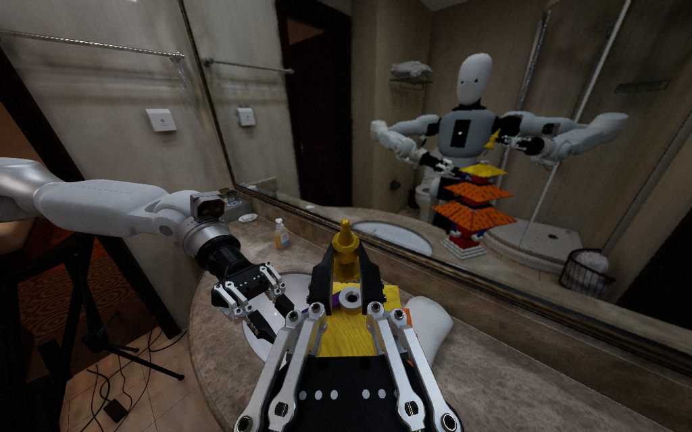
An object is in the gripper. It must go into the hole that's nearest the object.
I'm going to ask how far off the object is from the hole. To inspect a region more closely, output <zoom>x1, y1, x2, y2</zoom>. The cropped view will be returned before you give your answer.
<zoom>310, 230, 410, 330</zoom>
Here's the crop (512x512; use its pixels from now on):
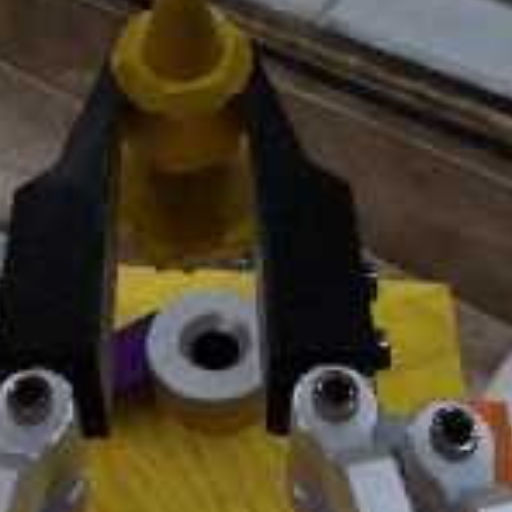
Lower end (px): [187, 267]
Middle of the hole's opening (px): [214, 341]
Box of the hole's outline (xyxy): [181, 314, 248, 369]
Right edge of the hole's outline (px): [249, 339]
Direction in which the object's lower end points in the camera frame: [0.01, 0.68, 0.73]
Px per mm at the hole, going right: 4.6
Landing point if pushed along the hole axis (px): [190, 319]
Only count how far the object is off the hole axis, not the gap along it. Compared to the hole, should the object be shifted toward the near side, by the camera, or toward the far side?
Toward the near side, 6 mm.
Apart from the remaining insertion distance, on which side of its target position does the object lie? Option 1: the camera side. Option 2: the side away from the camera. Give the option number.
2
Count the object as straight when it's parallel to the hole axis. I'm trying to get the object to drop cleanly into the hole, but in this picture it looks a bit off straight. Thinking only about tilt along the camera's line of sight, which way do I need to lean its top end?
Away from the camera
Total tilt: 20°
